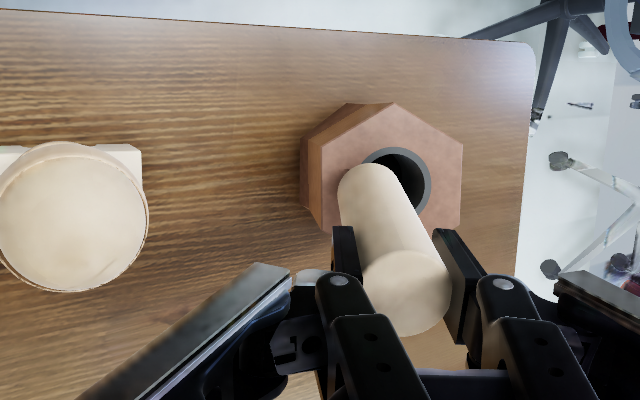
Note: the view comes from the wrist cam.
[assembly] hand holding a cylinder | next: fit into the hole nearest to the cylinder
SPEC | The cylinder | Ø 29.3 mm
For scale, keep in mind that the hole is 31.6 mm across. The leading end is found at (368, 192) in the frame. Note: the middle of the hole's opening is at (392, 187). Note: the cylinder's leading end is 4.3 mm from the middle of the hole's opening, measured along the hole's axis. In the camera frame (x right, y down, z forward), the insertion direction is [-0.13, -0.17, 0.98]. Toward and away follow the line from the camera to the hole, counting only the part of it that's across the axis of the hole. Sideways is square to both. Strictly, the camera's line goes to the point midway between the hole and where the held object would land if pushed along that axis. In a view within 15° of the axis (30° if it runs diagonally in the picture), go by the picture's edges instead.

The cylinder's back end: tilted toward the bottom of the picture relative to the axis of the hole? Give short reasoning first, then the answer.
Leading end at (368, 192)
50 mm back along its center line: (384, 238)
If it were straight, that would be at (399, 214)
The difference has a component of 28.7 px toward the bottom of the picture
At about 2.72 px/mm, that's 28.7 / 2.72 = 10.6 mm
Its back end leans asin(10.6 / 50) = 12° that way, so its leading end points toward the top of the picture
Final answer: yes

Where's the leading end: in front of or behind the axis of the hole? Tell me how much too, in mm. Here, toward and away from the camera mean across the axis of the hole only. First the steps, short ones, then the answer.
Leading end at (368, 192), hole at (392, 187)
Gap along the axis ≈ 4.3 mm
Pushed straight in, it lands at (366, 191)
Its miss has a component of 19.7 px toward the viewer
Scale that way ≈ 2.03 px/mm
Offset = 19.7 / 2.03 = 9.7 mm
Final answer: 9.7 mm in front
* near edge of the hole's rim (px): (365, 170)
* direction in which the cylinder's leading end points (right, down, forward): [-0.02, -0.35, 0.94]
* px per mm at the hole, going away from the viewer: 2.0
